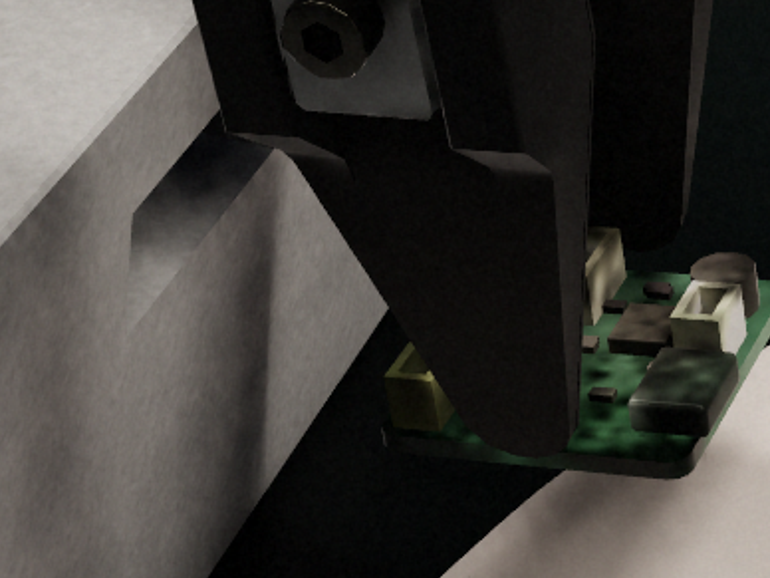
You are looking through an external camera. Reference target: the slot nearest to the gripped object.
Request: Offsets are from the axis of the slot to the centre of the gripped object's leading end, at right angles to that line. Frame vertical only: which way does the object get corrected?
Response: Toward the top
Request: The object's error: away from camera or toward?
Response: Toward the camera.
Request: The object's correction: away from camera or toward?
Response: Away from the camera.
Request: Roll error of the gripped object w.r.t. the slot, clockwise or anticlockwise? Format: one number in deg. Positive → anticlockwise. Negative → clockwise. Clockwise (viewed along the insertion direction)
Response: 0
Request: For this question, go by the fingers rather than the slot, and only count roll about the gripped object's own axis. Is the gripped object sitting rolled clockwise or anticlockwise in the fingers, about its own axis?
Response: Clockwise
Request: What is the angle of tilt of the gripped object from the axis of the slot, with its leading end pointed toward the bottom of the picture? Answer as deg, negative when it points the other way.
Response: 8
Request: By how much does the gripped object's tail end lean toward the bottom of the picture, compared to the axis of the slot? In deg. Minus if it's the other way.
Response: -8
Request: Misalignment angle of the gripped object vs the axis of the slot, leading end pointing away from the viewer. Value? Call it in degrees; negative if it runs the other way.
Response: 9
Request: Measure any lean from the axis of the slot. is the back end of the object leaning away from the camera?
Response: no
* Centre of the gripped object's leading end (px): (436, 327)
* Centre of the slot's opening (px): (204, 183)
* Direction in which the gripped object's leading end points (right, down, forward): [-0.91, -0.05, 0.41]
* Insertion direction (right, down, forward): [-0.94, -0.20, 0.28]
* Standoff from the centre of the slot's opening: 21 mm
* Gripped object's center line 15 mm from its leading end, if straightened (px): (634, 373)
